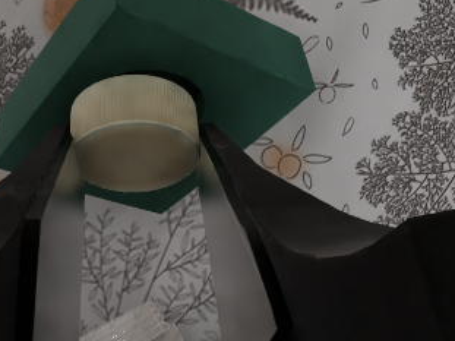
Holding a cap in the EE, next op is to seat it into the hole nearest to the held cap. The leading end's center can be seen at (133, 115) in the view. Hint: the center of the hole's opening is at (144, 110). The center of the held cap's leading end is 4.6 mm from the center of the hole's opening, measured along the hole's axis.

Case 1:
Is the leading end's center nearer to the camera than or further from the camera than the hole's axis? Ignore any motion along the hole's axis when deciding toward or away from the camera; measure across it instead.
nearer

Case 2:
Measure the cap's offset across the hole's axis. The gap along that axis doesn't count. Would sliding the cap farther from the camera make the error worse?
No

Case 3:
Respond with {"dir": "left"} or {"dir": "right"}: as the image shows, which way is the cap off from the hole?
{"dir": "left"}

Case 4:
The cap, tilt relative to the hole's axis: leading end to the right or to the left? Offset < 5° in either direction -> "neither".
neither

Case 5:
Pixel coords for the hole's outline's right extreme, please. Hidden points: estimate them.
(205, 107)

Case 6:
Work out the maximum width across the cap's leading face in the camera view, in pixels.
125

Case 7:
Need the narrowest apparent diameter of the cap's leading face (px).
76

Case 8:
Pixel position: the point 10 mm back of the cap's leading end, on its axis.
(134, 149)

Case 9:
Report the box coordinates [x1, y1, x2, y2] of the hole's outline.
[83, 69, 204, 145]

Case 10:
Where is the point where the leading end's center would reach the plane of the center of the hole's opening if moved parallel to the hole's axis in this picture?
(132, 100)

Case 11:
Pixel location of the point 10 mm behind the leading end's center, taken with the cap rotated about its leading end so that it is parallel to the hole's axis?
(135, 148)

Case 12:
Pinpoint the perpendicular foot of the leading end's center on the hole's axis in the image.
(145, 125)
